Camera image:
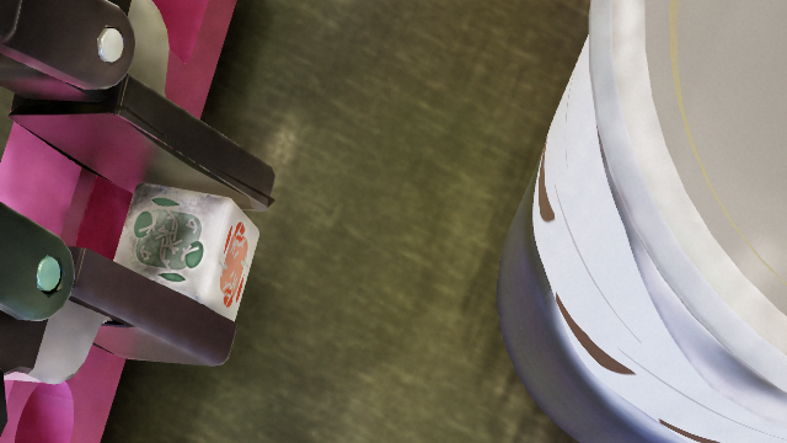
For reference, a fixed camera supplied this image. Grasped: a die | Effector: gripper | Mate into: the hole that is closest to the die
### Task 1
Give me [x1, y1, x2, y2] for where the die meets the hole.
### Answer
[0, 40, 320, 360]
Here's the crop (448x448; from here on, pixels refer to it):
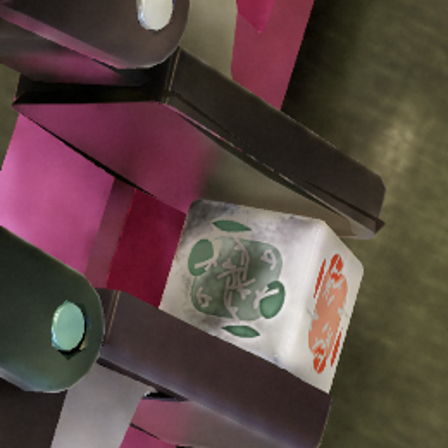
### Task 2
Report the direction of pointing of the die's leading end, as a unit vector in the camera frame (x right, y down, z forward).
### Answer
[-0.94, -0.18, 0.28]
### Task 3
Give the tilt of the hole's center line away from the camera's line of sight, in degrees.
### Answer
62.9
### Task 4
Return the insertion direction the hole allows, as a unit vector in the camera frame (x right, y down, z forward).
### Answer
[-0.92, -0.17, 0.36]
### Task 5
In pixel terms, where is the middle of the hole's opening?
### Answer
(161, 236)
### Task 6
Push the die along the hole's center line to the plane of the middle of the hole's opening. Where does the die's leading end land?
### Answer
(120, 274)
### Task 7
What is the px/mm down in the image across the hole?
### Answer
9.4
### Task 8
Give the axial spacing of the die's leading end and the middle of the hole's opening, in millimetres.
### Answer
8.5
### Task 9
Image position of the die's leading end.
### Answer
(191, 288)
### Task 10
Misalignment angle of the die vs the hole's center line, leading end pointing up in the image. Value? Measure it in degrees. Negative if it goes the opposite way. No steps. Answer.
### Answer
+0.3
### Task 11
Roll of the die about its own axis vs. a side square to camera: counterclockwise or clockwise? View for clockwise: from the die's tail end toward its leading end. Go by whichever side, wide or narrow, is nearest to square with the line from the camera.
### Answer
clockwise
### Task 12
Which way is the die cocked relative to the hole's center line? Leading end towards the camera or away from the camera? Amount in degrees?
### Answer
5.0 deg towards
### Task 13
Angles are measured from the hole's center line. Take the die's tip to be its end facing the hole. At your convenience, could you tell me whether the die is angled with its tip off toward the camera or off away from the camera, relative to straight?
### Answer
Toward
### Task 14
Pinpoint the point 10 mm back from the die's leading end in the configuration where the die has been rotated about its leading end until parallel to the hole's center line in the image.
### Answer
(276, 305)
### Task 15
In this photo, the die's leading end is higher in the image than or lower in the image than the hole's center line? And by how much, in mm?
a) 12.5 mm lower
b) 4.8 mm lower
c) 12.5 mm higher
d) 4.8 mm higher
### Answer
b
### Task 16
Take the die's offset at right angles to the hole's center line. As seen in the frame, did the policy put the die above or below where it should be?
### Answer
Below
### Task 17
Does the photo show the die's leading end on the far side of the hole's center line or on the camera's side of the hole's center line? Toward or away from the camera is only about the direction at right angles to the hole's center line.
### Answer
camera's side
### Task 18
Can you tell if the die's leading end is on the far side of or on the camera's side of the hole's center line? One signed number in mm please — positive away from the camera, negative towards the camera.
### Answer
-7.5
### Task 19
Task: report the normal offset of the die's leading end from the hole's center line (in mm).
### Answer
8.9
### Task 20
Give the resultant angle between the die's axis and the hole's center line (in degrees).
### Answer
5.1
